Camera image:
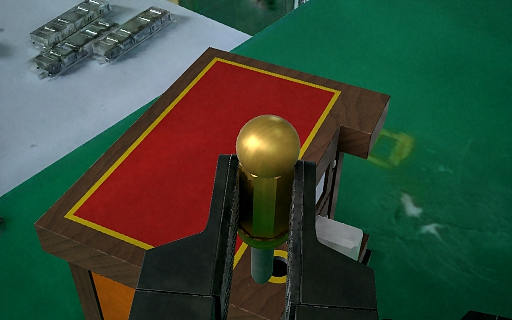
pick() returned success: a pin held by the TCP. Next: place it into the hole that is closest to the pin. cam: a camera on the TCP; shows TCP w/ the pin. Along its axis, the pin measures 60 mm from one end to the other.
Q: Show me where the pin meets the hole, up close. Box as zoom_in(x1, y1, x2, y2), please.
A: zoom_in(190, 140, 370, 320)
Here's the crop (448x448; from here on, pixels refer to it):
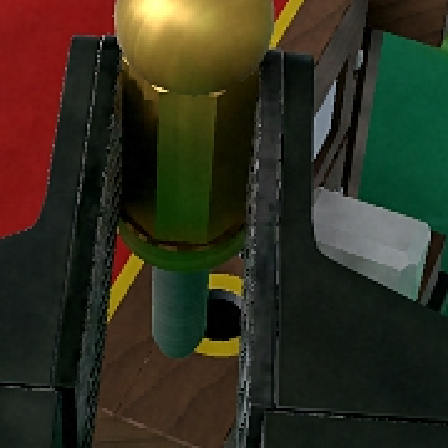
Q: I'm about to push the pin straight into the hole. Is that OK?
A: No. Swing the pin's top 4.9° away from the camera, pivoting on its lower end. Move the pin 4.7 mm right and 14.3 mm away from the camera. Then slide it straight in.
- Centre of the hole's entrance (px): [218, 314]
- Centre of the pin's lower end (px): [177, 343]
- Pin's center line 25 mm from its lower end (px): [184, 210]
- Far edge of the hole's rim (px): [219, 291]
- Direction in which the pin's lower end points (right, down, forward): [-0.02, 0.68, 0.73]
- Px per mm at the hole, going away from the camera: 6.4
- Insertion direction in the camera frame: [-0.02, 0.74, 0.67]
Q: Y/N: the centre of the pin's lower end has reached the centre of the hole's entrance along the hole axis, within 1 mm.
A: No
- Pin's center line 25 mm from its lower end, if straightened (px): [184, 194]
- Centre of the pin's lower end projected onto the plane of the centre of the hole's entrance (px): [174, 408]
